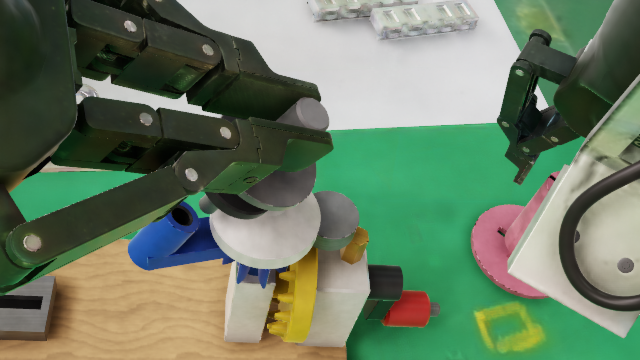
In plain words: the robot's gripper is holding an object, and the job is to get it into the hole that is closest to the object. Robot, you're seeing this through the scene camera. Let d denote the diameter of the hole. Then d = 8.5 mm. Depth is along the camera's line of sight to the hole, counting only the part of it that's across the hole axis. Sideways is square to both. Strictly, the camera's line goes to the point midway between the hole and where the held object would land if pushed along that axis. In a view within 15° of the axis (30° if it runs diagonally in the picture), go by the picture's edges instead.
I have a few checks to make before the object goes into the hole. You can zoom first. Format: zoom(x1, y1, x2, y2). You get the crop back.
zoom(170, 140, 270, 240)
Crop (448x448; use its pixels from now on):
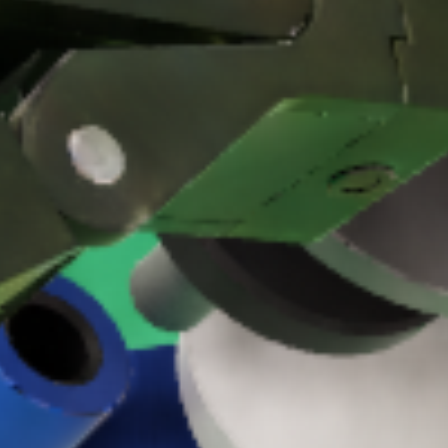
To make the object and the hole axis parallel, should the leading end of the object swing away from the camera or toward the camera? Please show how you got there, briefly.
If it were straight, the object would be seen about 50° from end-on
It's seen about 38° from end-on
Its rear end leans 50 - 38 = 12° toward the camera, so its leading end points away from the camera
=> toward
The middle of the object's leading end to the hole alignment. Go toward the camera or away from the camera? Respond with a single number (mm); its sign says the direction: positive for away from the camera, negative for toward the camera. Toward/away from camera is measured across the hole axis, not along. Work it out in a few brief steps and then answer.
Leading end at (163, 297), hole at (53, 338)
Gap along the axis ≈ 5.4 mm
Pushed straight in, it lands at (133, 330)
Its miss has a component of 59.7 px away from the camera
Scale that way ≈ 7.13 px/mm
Offset = 59.7 / 7.13 = 8.4 mm
=> -8.4
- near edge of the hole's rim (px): (31, 362)
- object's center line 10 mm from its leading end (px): (215, 252)
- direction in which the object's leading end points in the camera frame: [-0.58, 0.43, 0.69]
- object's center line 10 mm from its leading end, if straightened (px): (220, 235)
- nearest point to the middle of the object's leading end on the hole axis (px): (83, 305)
